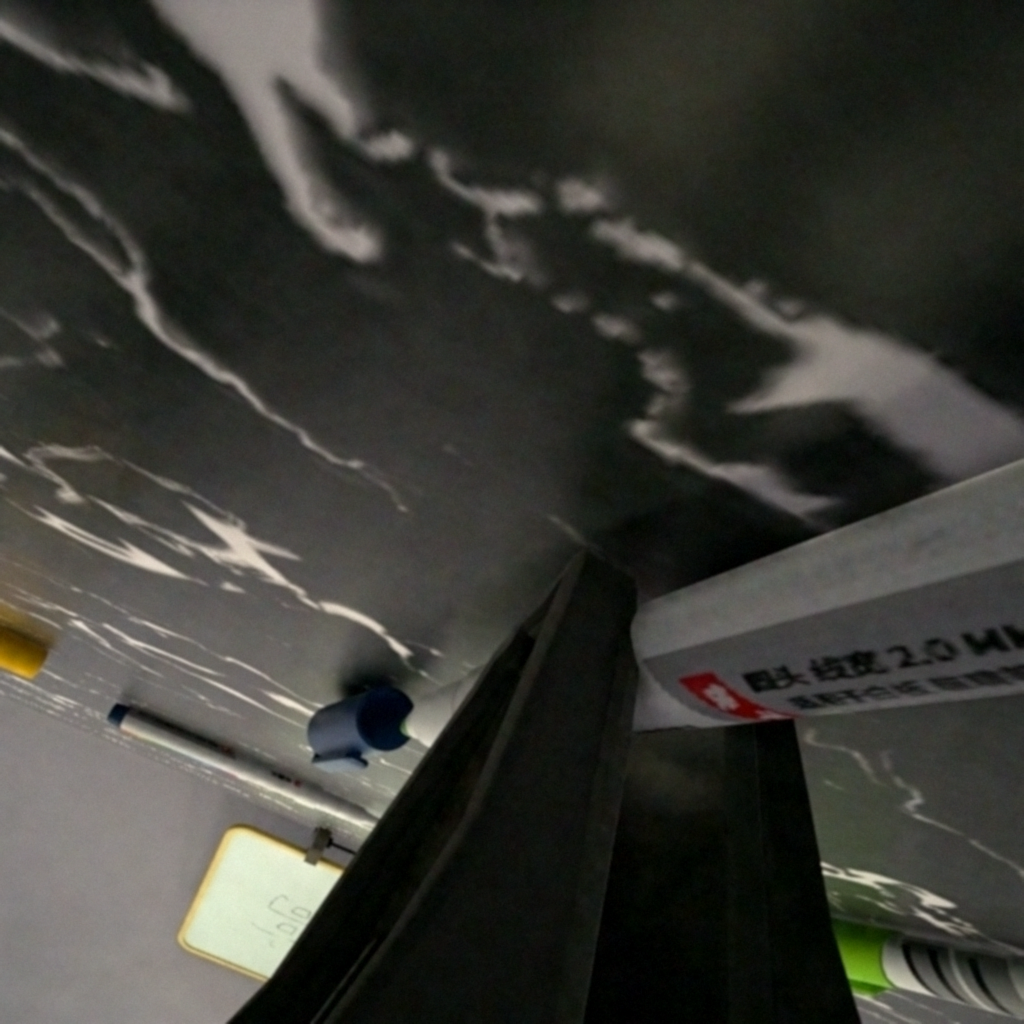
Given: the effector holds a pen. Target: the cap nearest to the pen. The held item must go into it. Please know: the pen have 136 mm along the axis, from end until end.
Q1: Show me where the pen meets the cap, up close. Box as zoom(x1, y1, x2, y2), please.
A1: zoom(300, 650, 480, 830)
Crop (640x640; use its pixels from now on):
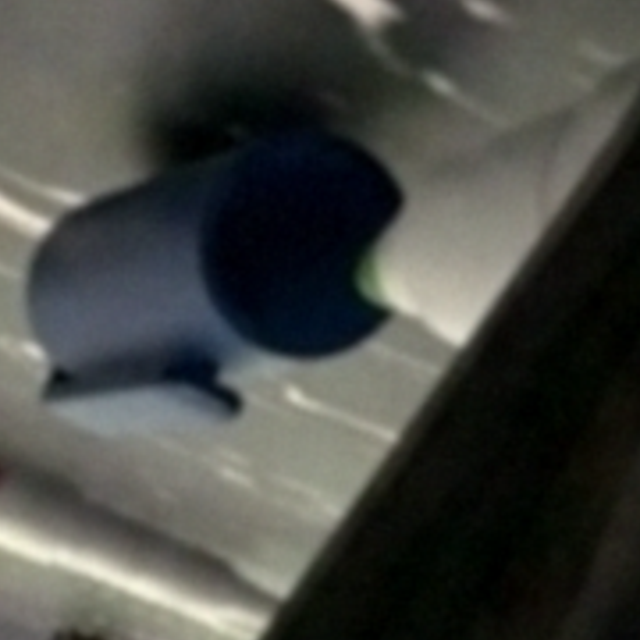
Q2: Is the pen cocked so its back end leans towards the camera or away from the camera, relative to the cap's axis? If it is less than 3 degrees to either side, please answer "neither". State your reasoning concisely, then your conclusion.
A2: If it were straight, the pen would be seen about 17° from end-on
It's seen about 17° from end-on
Its back end leans 17 - 17 = 0°
Answer: neither
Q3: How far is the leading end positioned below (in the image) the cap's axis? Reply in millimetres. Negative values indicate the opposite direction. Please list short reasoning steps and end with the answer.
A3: Leading end at (371, 276), cap at (309, 245)
Gap along the axis ≈ 14.3 mm
Pushed straight in, it lands at (283, 295)
Its miss has a component of 43.1 px down in the image
Scale that way ≈ 21.44 px/mm
Offset = 43.1 / 21.44 = 2.0 mm
Answer: +2.0
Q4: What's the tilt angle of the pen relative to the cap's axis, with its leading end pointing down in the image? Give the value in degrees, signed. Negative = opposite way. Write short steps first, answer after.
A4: Leading end at (371, 276)
10 mm back along its center line: (440, 259)
If it were straight, that would be at (443, 261)
The difference has a component of 1.6 px up in the image
At about 25.3 px/mm, that's 1.6 / 25.3 = 0.1 mm
Its back end leans asin(0.1 / 10) = 1° that way, so its leading end points down in the image
Answer: +1
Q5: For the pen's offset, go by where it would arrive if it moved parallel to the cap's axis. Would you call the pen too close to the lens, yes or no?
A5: Yes
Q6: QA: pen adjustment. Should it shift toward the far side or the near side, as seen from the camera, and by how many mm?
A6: Far side, 1.7 mm
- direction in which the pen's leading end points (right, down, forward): [-0.39, 0.29, 0.87]
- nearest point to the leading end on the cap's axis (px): (399, 221)
